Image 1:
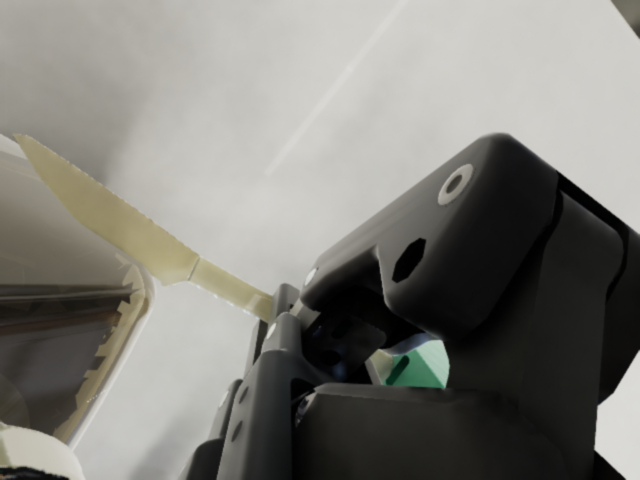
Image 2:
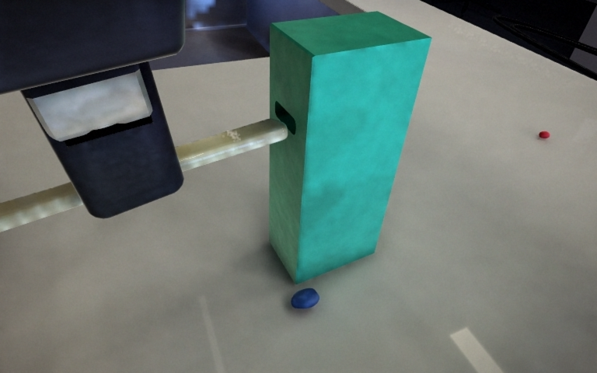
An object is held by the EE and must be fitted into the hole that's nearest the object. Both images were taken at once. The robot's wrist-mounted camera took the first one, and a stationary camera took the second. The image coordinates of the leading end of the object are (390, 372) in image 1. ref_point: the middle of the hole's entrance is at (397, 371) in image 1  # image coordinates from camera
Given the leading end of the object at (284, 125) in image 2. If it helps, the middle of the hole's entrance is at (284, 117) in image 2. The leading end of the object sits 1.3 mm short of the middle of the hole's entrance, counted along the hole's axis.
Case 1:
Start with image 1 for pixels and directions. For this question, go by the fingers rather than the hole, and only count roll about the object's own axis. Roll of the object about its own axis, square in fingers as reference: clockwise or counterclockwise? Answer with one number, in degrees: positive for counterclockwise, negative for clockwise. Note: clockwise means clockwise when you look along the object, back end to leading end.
13
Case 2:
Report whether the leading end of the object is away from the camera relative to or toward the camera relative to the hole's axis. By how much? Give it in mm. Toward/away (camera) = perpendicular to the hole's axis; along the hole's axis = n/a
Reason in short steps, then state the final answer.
Image 1: leading end at (390, 372), hole at (397, 371)
Image 2: leading end at (284, 125), hole at (284, 117)
Let g be the gap along the axis, d the offset away from image 1's camera, and s the offset downward in image 1
s ≈ 2.0 mm
In image 1 it looks 2.1 mm out along the axis: 0.82 g + 0.57 d = 2.1
In image 2 it looks 2.3 mm across the axis (down is positive): 0.97 d + 0.24 s = 2.3
Solving: g = 1.3 mm, d = 1.9 mm
Final answer: 1.9 mm away
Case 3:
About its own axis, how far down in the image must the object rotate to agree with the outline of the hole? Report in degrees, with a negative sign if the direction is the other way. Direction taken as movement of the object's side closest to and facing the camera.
12
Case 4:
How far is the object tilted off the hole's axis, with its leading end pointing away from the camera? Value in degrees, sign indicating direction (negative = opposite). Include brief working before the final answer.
Leading end at (390, 372)
50 mm back along its center line: (278, 310)
If it were straight, that would be at (280, 311)
The difference has a component of 2.8 px away from the camera
At about 0.77 px/mm, that's 2.8 / 0.77 = 3.6 mm
Its back end leans asin(3.6 / 50) = 4° that way, so its leading end points toward the camera
Final answer: -4
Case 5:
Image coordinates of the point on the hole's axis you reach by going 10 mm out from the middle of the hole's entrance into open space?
(377, 359)
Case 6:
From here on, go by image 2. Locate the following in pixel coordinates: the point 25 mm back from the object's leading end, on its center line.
(201, 151)
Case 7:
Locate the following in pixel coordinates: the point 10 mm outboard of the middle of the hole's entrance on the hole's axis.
(253, 124)
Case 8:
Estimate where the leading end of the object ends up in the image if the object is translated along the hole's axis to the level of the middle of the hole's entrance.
(288, 125)
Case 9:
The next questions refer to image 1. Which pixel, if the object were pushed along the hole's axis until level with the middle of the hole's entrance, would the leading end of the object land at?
(392, 374)
